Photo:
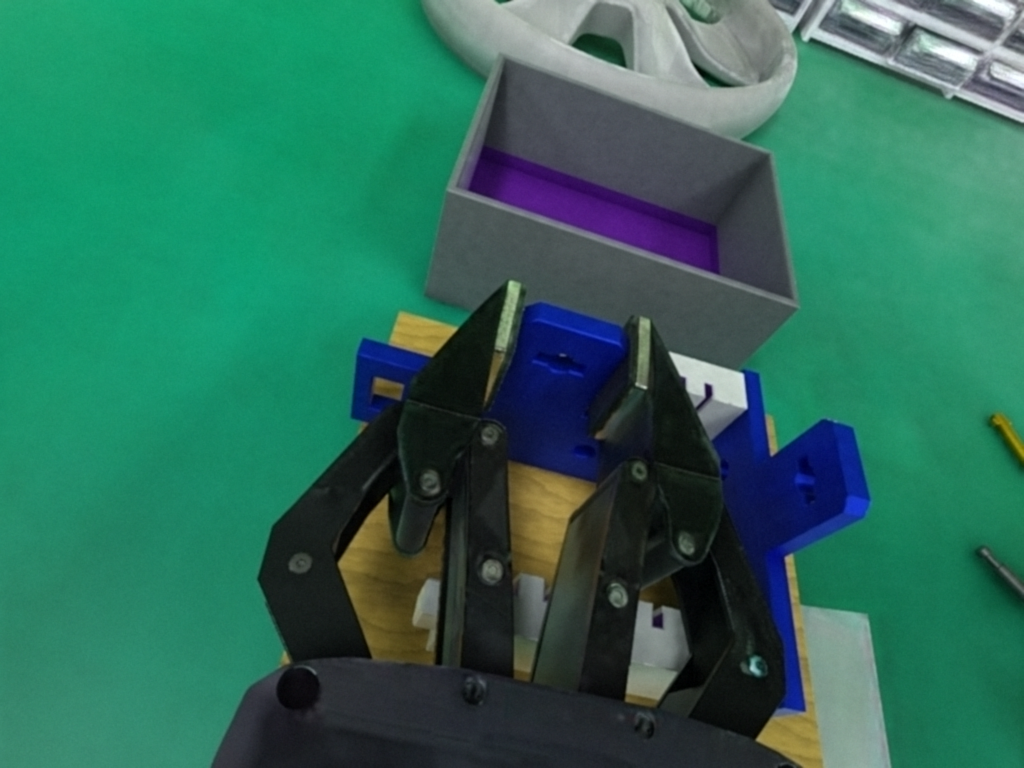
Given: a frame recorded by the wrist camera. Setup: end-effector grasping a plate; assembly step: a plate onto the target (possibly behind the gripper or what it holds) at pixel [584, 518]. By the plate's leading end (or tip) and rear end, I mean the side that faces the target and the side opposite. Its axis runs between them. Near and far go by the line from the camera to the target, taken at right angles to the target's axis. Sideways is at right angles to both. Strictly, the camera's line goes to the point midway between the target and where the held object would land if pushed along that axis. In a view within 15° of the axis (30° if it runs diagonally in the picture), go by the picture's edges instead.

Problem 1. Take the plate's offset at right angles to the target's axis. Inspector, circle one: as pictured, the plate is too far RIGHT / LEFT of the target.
Left
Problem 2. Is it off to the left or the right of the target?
left
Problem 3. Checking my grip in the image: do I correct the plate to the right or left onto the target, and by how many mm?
Right, 32.0 mm
